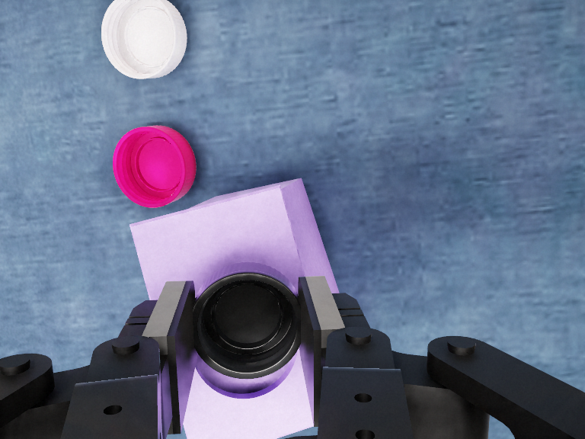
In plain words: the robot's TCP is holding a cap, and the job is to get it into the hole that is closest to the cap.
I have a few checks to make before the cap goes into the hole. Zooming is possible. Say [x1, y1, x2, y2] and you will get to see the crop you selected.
[100, 139, 400, 439]
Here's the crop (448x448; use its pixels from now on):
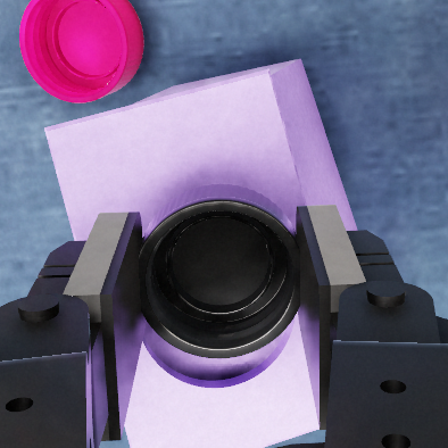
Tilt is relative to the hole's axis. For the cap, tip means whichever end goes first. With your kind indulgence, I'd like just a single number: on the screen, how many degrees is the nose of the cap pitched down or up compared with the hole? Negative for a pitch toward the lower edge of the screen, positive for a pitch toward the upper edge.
+17°
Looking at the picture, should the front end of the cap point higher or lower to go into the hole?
lower
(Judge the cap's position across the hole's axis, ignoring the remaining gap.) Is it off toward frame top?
Yes
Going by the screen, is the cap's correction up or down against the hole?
The correction is down on the screen.
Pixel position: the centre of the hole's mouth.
(217, 306)
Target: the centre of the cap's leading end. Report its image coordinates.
(220, 258)
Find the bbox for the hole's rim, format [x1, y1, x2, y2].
[136, 226, 295, 387]
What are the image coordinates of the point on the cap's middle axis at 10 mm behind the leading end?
(220, 280)
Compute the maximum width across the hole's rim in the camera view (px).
163 px
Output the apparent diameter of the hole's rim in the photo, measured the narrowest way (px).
157 px
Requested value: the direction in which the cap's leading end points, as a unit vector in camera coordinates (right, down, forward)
[-0.07, -0.23, 0.97]
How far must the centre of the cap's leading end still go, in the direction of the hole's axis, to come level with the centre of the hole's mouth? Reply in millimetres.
Unclear when looking along the axis: probably 0 to 11 mm. A side view would help.
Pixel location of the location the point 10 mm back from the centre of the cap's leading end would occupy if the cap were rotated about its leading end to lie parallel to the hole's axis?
(224, 263)
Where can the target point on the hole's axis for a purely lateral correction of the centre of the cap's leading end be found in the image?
(218, 311)
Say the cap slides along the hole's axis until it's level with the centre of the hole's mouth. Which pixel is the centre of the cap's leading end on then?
(218, 255)
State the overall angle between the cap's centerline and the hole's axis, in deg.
17°
